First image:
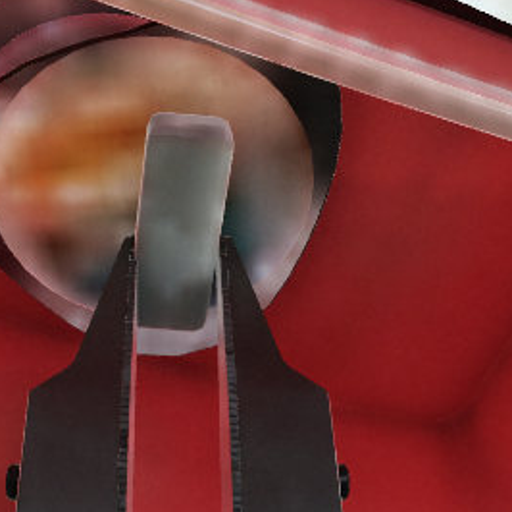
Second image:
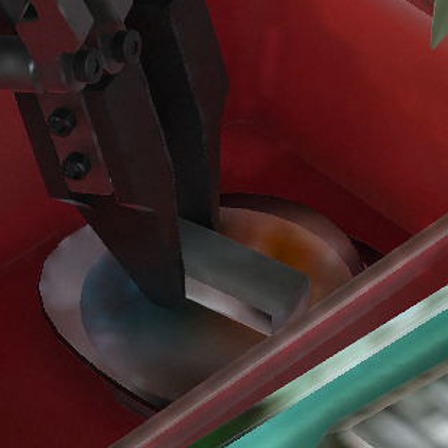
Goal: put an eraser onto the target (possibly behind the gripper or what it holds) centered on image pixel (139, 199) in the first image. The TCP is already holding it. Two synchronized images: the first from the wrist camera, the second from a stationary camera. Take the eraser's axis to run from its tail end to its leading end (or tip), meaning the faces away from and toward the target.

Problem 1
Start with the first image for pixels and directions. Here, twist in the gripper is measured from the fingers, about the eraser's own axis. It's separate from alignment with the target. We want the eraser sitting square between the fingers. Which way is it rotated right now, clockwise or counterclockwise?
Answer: Right now it's rotated clockwise, by 6°.
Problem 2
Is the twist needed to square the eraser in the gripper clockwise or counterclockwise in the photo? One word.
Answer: counterclockwise
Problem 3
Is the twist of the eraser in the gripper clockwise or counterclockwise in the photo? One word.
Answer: clockwise
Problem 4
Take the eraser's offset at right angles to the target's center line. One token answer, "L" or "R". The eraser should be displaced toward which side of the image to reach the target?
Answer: L
